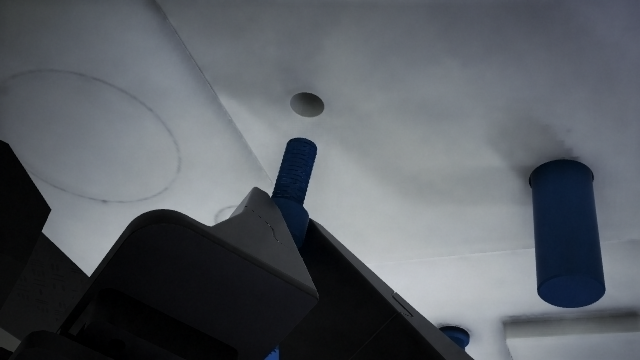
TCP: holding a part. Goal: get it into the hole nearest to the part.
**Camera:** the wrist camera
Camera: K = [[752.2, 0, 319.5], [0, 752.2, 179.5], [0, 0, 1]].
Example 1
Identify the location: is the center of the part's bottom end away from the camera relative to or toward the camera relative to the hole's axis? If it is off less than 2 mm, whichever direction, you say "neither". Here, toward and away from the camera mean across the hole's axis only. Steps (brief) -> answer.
Leading end at [302, 146], hole at [306, 105]
Gap along the axis ≈ 10.4 mm
Pushed straight in, it lands at [308, 118]
Its miss has a component of 12.2 px away from the camera
Scale that way ≈ 2.62 px/mm
Offset = 12.2 / 2.62 = 4.7 mm
Answer: away
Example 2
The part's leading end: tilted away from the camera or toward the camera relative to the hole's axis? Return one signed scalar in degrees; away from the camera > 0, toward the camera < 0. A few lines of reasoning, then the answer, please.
Leading end at [302, 146]
20 mm back along its center line: [284, 211]
If it were straight, that would be at [289, 207]
The difference has a component of 4.8 px away from the camera
At about 2.43 px/mm, that's 4.8 / 2.43 = 2.0 mm
Its tail end leans asin(2.0 / 20) = 6° that way, so its leading end points toward the camera
Answer: -6
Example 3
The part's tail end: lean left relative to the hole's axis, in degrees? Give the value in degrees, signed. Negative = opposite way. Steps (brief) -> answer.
Leading end at [302, 146]
20 mm back along its center line: [284, 211]
If it were straight, that would be at [289, 207]
The difference has a component of 4.6 px left
At about 4.11 px/mm, that's 4.6 / 4.11 = 1.1 mm
Its tail end leans asin(1.1 / 20) = 3° that way, so its leading end points right
Answer: 3
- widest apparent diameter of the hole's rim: 34 px
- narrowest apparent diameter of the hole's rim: 24 px
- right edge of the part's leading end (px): [317, 150]
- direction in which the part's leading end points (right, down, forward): [0.20, -0.81, 0.55]
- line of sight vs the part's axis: 55°
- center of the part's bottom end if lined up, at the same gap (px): [300, 134]
